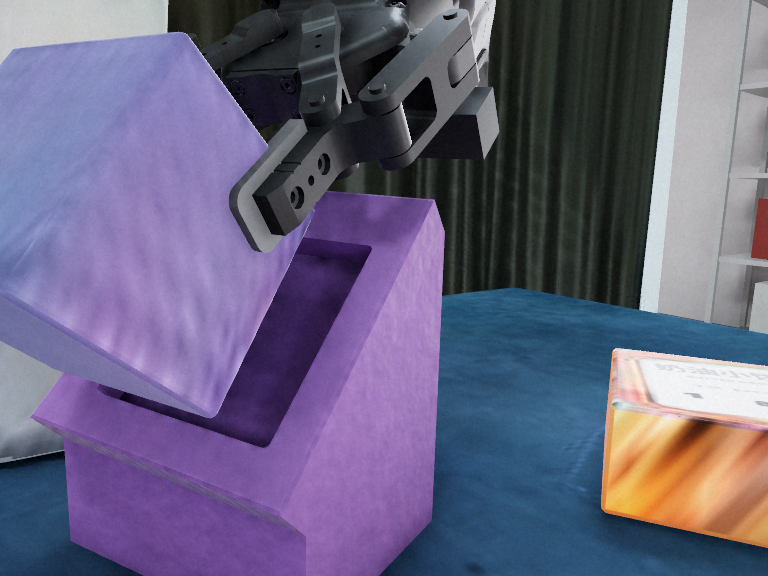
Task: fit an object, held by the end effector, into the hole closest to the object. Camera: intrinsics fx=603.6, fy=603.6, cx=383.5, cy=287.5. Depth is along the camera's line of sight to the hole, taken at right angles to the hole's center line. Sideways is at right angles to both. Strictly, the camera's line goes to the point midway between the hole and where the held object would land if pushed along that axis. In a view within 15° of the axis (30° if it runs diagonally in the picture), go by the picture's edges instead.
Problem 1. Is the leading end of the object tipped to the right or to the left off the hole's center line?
right
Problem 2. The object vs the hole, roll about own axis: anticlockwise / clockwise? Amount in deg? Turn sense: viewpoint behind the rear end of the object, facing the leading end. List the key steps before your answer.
Across its leading end, its midline runs from [131, 394] to [236, 204]
Matched to the hole, that would run from [130, 394] to [237, 204]
So it's rolled about 0°
Answer: 0°
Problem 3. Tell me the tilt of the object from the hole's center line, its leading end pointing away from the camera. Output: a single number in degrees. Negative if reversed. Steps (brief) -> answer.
Leading end at [187, 292]
50 mm back along its center line: [72, 195]
If it were straight, that would be at [88, 179]
The difference has a component of 3.6 px nearer to the camera
At about 1.8 px/mm, that's 3.6 / 1.8 = 2.0 mm
Its rear end leans asin(2.0 / 50) = 2° that way, so its leading end points further from the camera
Answer: 2
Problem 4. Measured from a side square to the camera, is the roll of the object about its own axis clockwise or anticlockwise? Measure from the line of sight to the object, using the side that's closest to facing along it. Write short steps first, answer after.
Across its leading end, its midline runs from [131, 394] to [236, 204]
Square to the camera, that would run from [107, 378] to [262, 212]
So it's rolled about 21° anticlockwise
Answer: anticlockwise
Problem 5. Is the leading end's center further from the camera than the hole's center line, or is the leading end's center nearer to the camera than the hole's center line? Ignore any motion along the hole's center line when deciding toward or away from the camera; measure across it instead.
further
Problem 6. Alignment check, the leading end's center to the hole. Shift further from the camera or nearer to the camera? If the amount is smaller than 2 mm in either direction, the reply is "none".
nearer
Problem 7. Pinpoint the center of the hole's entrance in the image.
[235, 318]
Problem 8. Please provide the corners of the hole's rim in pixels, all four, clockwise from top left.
[213, 225], [373, 246], [267, 449], [94, 391]
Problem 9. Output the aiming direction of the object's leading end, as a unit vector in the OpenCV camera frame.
[0.35, 0.51, 0.79]
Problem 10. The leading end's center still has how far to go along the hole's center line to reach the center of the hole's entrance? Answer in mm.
13.1 mm
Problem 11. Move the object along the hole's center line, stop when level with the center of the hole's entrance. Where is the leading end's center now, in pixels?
[208, 315]
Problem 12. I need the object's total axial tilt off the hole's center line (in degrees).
7
